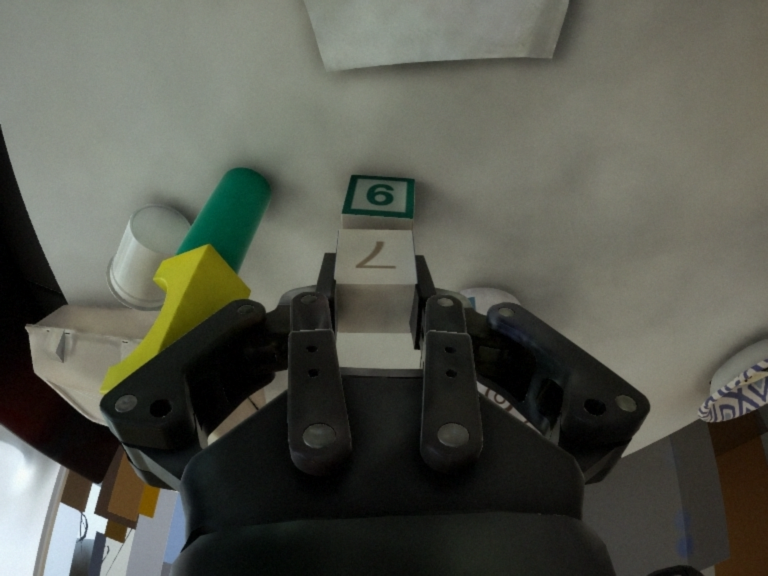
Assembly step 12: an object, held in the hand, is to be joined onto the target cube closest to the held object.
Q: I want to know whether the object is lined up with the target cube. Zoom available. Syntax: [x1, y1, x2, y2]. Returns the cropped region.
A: [280, 210, 440, 370]
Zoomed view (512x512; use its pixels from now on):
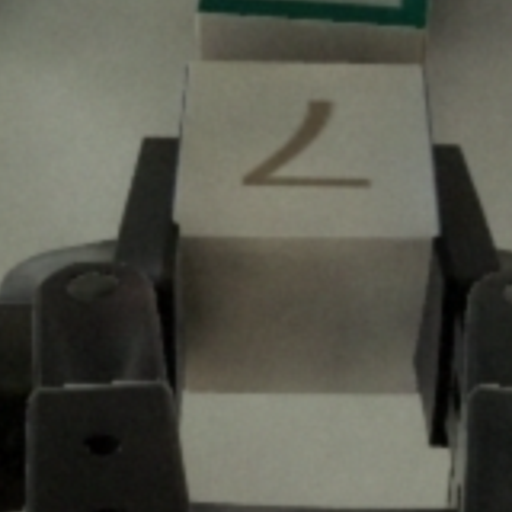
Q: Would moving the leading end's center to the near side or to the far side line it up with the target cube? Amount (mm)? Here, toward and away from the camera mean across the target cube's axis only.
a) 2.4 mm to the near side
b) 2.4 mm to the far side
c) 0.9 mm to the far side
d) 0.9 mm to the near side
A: a
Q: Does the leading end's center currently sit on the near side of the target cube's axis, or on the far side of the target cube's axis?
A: Far side
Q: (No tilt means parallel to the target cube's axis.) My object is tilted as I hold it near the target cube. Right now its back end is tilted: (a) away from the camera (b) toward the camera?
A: b
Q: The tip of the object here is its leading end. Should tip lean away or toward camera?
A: toward
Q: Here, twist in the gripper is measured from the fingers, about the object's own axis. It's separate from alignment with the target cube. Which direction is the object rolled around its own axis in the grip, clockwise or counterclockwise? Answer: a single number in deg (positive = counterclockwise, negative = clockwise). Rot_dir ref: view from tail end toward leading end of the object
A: 1
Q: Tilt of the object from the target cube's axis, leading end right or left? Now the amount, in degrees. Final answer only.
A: Left, 5 degrees
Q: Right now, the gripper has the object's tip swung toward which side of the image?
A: Left
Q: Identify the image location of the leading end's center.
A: (303, 146)
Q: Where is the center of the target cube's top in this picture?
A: (308, 104)
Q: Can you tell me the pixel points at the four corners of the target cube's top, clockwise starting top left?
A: (193, 10), (429, 27), (411, 189), (203, 174)
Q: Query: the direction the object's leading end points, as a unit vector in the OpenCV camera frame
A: [-0.02, -0.74, 0.67]
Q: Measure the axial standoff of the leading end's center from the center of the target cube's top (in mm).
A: 5.7 mm
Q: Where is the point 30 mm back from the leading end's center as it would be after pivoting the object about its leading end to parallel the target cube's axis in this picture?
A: (280, 325)
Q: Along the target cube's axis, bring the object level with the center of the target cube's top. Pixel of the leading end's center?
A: (307, 117)
